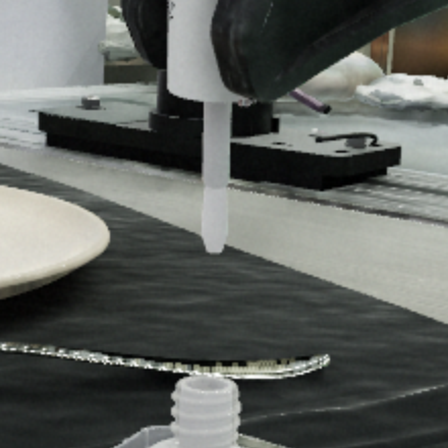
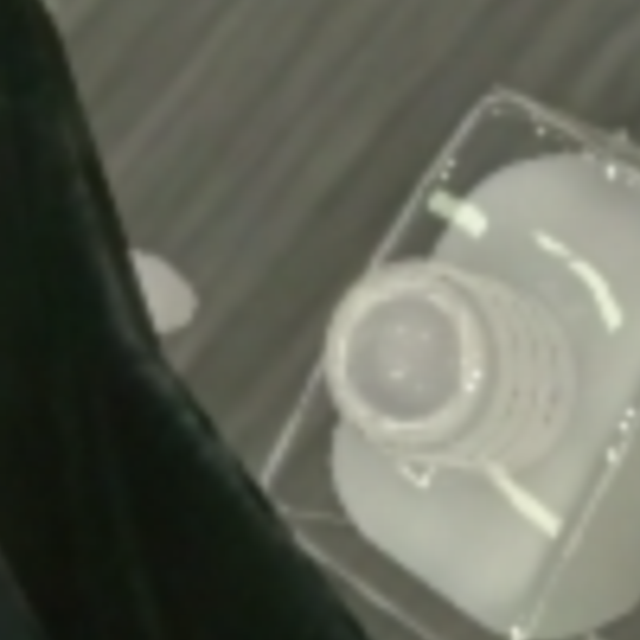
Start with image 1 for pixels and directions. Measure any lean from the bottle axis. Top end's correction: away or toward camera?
away
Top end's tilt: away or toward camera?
toward
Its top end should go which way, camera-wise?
Away from the camera.
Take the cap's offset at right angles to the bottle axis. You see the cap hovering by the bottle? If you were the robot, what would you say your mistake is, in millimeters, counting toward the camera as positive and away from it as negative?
+2.1 mm
